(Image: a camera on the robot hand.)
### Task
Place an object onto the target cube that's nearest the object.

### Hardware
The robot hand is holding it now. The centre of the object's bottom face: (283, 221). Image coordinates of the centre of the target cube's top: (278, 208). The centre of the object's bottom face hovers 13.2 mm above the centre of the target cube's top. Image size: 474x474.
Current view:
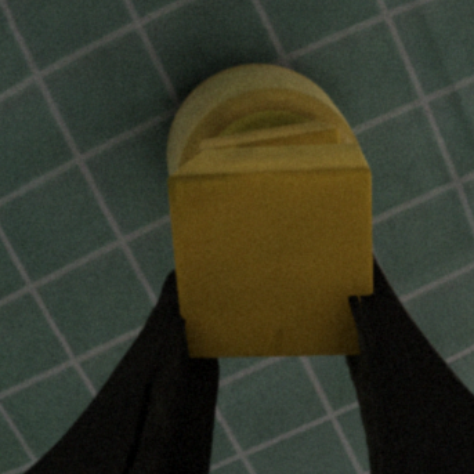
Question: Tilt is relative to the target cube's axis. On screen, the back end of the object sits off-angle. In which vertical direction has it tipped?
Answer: Down

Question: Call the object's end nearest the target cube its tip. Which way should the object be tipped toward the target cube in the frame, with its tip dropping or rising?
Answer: dropping

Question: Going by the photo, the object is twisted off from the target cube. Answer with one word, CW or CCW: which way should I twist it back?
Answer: CCW

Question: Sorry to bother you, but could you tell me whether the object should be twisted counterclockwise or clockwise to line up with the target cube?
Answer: Counterclockwise

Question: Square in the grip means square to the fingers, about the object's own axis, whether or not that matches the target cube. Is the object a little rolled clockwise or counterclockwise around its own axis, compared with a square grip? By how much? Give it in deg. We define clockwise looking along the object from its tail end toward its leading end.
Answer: Clockwise, 5 degrees
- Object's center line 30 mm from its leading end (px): (274, 261)
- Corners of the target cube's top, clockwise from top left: (195, 150), (339, 127), (358, 263), (220, 287)
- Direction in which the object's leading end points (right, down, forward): [0.07, -0.30, 0.95]
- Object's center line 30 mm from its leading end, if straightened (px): (297, 255)
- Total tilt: 8 degrees
